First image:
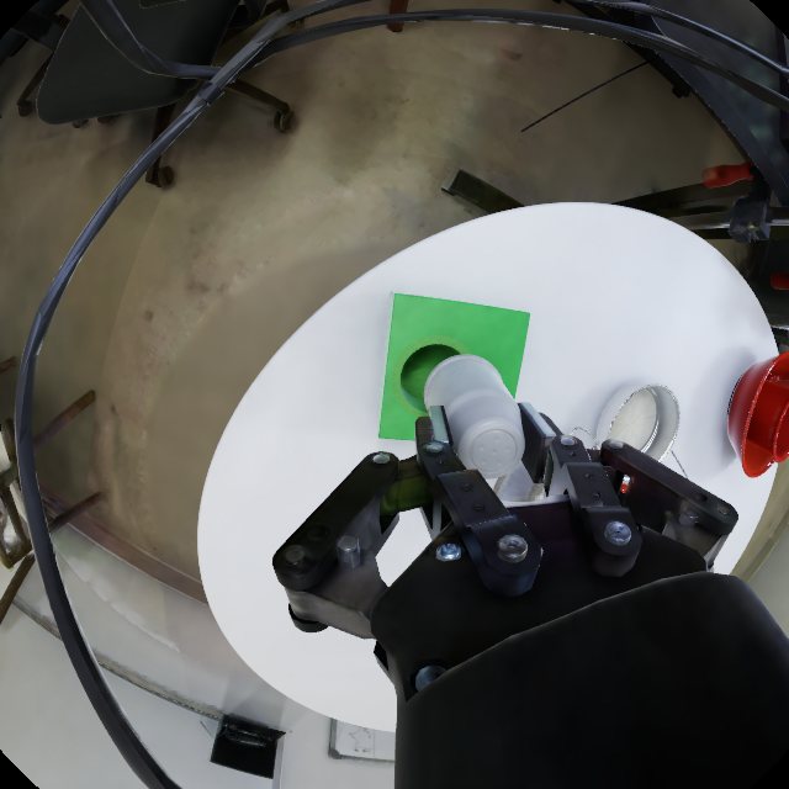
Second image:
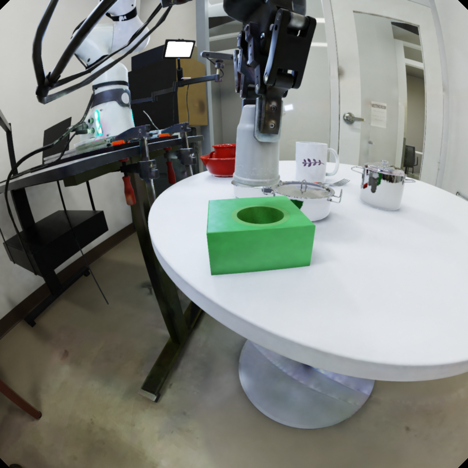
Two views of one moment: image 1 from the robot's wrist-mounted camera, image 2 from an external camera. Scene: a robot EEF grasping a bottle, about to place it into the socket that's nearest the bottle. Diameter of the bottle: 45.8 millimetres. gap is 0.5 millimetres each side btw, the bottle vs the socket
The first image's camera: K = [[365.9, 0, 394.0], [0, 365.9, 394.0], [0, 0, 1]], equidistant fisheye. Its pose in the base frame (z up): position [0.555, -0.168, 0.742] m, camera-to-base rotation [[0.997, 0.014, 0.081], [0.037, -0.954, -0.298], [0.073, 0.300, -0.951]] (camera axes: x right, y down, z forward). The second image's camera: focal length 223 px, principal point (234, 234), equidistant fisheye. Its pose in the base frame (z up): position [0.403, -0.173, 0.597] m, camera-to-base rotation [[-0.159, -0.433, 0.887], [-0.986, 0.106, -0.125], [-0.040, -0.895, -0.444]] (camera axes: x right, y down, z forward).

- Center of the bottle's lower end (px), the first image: (463, 392)
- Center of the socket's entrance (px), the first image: (436, 379)
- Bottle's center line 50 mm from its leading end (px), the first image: (482, 429)
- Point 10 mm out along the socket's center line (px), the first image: (438, 383)
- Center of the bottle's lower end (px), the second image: (256, 179)
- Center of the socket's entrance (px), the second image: (260, 214)
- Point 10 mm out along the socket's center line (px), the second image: (260, 204)
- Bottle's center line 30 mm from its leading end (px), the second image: (257, 149)
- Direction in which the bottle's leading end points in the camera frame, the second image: [0.00, 0.86, 0.51]
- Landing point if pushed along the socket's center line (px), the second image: (256, 211)
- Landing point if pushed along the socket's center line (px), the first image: (450, 377)

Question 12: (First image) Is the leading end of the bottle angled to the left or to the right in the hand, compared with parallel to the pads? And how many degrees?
Left, 0.2 degrees

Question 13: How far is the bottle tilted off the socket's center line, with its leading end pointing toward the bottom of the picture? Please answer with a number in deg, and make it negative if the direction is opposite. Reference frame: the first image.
-1.6

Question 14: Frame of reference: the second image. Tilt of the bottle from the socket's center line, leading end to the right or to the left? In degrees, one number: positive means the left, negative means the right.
2.9
